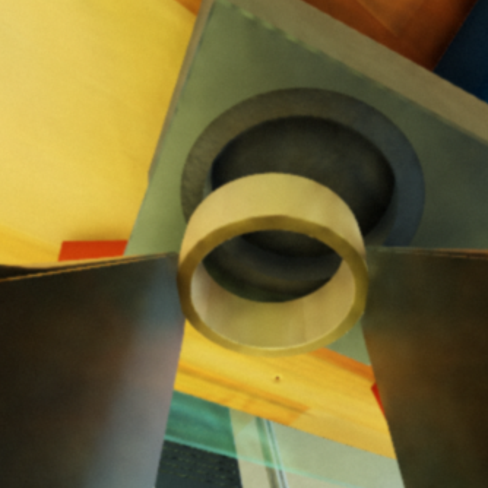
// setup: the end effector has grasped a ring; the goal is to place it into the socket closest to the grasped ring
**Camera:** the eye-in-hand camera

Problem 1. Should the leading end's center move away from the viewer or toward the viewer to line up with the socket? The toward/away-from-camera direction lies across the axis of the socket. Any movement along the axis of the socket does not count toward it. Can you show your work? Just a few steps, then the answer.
Leading end at [271, 250], socket at [297, 209]
Gap along the axis ≈ 3.0 mm
Pushed straight in, it lands at [272, 242]
Its miss has a component of 36.3 px away from the viewer
Scale that way ≈ 3.66 px/mm
Offset = 36.3 / 3.66 = 9.9 mm
So: Toward
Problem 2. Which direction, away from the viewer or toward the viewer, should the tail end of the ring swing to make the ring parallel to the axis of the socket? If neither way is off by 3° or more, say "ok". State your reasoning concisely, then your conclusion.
Leading end at [271, 250]
10 mm back along its center line: [271, 279]
If it were straight, that would be at [266, 279]
The difference has a component of 0.4 px toward the viewer
At about 3.51 px/mm, that's 0.4 / 3.51 = 0.1 mm
Its tail end leans asin(0.1 / 10) = 1° that way, so its leading end points away from the viewer
So: ok
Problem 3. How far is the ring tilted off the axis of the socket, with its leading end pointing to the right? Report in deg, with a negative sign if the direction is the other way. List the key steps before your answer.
Leading end at [271, 250]
10 mm back along its center line: [271, 279]
If it were straight, that would be at [266, 279]
The difference has a component of 4.8 px to the right
At about 4.73 px/mm, that's 4.8 / 4.73 = 1.0 mm
Its tail end leans asin(1.0 / 10) = 6° that way, so its leading end points to the left
So: -6
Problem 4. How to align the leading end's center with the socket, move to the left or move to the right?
Right
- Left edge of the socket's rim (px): [203, 198]
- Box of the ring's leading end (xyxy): [184, 172, 360, 312]
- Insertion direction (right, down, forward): [0.15, -0.67, 0.73]
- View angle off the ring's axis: 38°
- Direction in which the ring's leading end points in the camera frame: [0.05, -0.67, 0.74]
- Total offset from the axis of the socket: 10.9 mm
